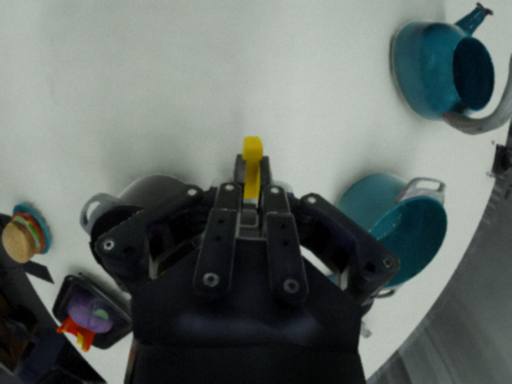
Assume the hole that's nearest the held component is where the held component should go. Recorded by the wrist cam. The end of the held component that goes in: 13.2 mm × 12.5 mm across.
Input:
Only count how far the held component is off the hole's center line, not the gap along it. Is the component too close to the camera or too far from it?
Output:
Too far
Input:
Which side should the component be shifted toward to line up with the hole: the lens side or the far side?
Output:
the lens side
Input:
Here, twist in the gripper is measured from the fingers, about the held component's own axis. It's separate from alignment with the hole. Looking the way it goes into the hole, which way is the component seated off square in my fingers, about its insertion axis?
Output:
Counterclockwise
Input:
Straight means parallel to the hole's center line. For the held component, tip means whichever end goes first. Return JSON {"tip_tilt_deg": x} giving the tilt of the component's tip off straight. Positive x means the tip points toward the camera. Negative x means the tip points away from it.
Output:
{"tip_tilt_deg": -2.5}
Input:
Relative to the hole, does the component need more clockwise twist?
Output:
Yes.
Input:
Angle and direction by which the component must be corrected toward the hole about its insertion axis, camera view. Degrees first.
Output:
7.5° clockwise
